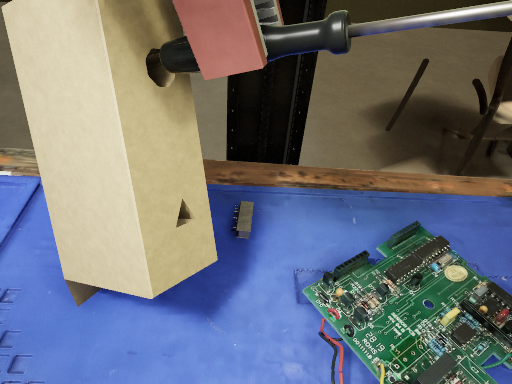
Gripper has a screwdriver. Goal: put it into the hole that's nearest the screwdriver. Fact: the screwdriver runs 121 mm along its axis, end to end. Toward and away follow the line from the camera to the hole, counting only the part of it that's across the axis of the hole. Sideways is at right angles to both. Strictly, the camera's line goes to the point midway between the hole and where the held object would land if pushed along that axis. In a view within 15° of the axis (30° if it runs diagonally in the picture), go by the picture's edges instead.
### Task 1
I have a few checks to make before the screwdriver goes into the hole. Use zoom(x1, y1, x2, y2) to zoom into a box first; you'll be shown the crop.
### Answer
zoom(110, 10, 220, 120)
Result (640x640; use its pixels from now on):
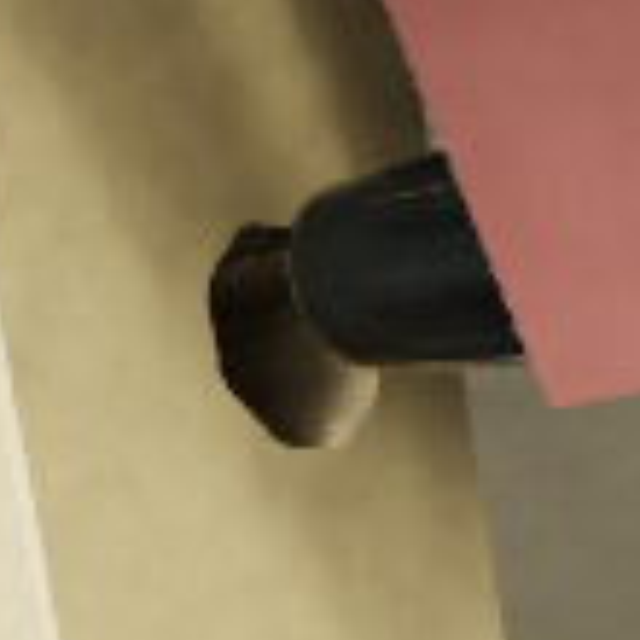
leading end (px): (325, 281)
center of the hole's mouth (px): (296, 337)
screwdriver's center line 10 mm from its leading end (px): (476, 259)
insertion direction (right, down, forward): [-0.83, 0.00, 0.56]
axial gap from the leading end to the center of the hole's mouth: 3.6 mm
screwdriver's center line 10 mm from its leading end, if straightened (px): (455, 244)
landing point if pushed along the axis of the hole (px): (281, 293)
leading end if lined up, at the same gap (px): (339, 326)

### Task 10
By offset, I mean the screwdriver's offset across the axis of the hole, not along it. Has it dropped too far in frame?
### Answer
No

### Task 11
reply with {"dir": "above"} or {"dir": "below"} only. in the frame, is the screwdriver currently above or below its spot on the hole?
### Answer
{"dir": "above"}

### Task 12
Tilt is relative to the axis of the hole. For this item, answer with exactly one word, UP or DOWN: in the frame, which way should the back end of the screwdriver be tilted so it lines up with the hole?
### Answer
UP

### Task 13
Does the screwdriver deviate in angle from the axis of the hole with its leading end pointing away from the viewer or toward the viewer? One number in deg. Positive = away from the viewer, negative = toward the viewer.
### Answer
-8.5

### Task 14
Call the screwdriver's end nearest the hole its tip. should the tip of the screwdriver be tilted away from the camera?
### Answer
yes
